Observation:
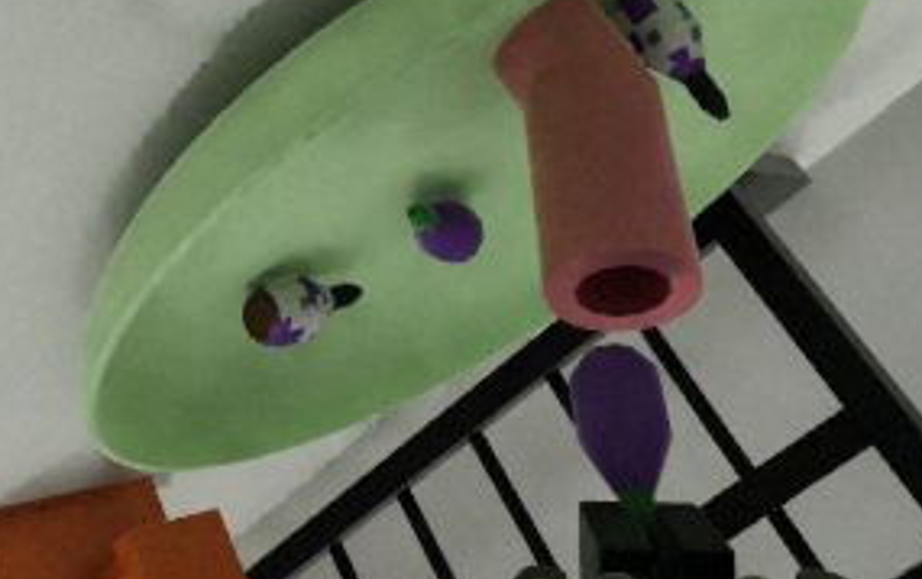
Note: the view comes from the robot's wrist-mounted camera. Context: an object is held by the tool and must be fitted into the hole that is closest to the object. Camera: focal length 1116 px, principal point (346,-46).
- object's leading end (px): (610,359)
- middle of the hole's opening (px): (622,291)
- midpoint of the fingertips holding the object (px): (632,556)
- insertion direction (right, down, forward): [0.03, -0.67, 0.74]
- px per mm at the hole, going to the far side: 3.0
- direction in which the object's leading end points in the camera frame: [0.01, -0.65, 0.76]
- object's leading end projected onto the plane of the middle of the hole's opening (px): (600,292)
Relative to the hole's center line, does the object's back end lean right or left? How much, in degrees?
right, 2 degrees
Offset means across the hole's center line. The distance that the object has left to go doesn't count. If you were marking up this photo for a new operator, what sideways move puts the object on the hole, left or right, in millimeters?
Right, 4 mm
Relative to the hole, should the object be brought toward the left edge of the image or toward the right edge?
It should be brought toward the right edge.
